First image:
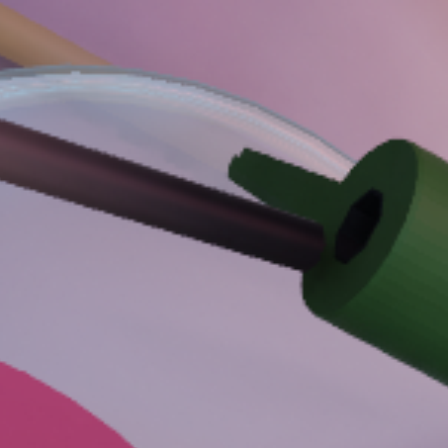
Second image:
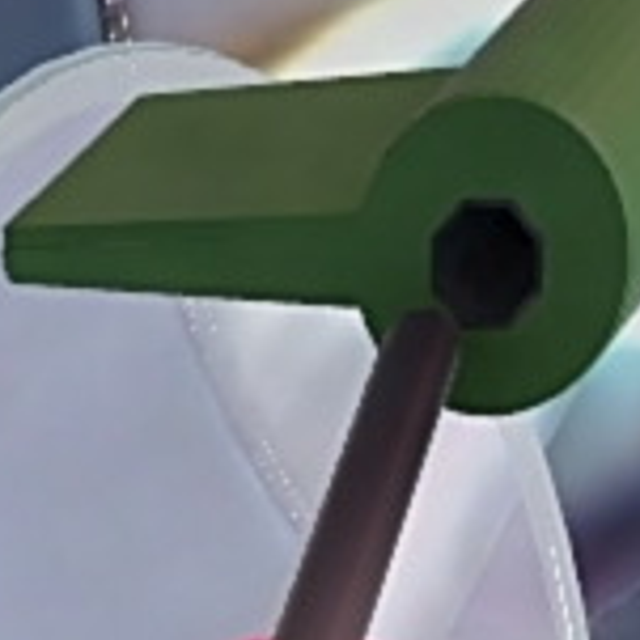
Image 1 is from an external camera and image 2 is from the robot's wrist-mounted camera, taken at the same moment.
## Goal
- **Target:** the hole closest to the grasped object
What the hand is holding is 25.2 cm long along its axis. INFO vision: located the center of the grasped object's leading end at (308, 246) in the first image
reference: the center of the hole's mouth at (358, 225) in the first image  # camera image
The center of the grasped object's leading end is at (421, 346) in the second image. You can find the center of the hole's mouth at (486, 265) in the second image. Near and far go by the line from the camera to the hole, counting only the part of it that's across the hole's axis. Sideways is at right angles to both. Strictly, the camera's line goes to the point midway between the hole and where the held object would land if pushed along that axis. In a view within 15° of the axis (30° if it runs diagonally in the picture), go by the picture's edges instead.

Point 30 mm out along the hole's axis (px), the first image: (68, 67)
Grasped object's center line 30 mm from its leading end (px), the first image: (21, 156)
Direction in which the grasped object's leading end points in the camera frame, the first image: [0.76, 0.28, 0.58]
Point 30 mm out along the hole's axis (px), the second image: (249, 541)
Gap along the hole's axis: 2 mm
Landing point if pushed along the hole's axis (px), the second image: (435, 330)
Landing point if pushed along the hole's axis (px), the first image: (325, 255)
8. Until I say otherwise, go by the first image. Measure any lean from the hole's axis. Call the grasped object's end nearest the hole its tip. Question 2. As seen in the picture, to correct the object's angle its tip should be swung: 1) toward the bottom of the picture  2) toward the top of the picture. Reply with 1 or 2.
1
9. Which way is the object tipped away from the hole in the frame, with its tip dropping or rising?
rising
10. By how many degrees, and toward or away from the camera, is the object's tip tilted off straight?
12 degrees, away from the camera.
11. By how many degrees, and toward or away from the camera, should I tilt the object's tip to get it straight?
12 degrees, toward the camera.
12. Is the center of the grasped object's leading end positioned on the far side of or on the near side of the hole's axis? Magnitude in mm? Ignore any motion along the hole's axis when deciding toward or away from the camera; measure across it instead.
Far side, 3 mm
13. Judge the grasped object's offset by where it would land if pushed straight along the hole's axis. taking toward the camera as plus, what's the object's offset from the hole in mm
-3 mm
